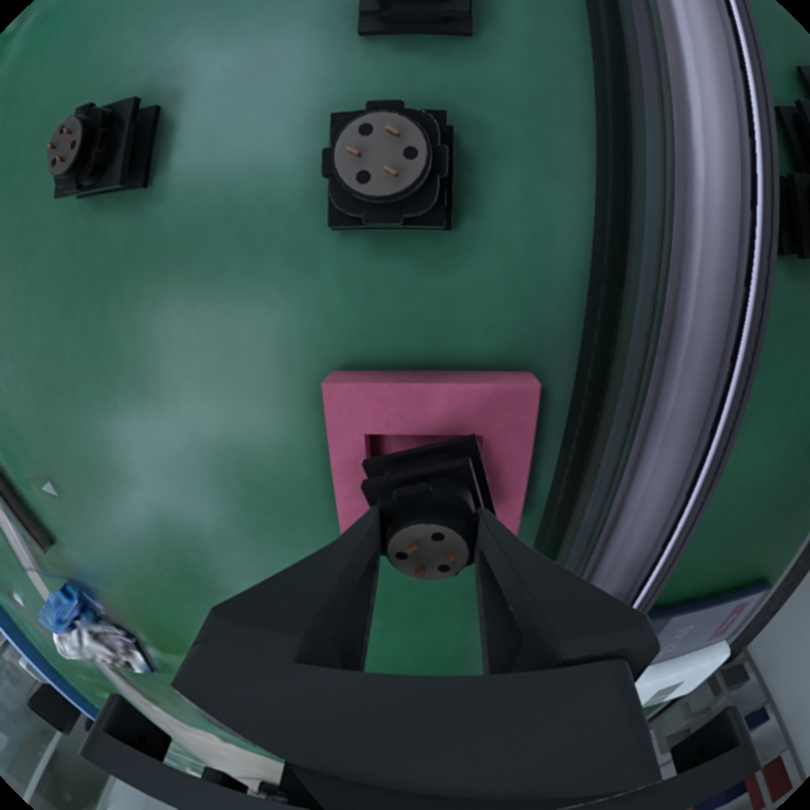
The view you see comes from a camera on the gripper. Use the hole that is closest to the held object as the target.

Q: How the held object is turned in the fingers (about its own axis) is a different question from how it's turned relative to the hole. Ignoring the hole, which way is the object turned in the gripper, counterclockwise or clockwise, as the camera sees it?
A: It's turned counterclockwise in the gripper.
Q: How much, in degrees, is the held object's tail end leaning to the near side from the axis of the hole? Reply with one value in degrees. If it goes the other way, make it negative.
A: -1
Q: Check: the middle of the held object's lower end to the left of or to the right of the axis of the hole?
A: right
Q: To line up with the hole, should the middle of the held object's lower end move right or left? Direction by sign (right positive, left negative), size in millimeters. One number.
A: -3.8
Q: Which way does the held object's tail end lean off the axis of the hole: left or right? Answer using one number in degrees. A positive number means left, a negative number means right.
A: 2
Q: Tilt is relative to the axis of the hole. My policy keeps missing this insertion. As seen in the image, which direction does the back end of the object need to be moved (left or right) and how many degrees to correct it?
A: Right, 2 degrees
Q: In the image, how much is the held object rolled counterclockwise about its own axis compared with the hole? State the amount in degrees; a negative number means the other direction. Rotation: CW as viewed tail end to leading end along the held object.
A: 17
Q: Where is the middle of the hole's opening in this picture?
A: [423, 481]
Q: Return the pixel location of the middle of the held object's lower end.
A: [432, 490]
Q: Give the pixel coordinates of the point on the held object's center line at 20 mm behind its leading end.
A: [430, 523]
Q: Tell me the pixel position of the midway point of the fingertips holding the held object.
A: [428, 522]
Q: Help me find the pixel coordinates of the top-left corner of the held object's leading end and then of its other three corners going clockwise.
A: [362, 459], [475, 432], [497, 516], [397, 536]
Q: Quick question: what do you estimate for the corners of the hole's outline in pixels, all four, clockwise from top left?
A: [364, 434], [483, 435], [475, 521], [371, 519]
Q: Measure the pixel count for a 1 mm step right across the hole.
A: 2.4
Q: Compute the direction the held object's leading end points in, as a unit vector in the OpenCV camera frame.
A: [0.10, -0.39, 0.91]
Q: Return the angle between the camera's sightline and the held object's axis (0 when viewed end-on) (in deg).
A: 36
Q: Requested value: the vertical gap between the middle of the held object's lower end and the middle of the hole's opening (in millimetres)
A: 6.2
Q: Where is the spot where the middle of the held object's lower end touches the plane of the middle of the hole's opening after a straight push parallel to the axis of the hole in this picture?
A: [432, 481]
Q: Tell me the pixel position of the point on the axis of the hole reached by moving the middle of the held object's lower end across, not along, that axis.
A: [423, 490]
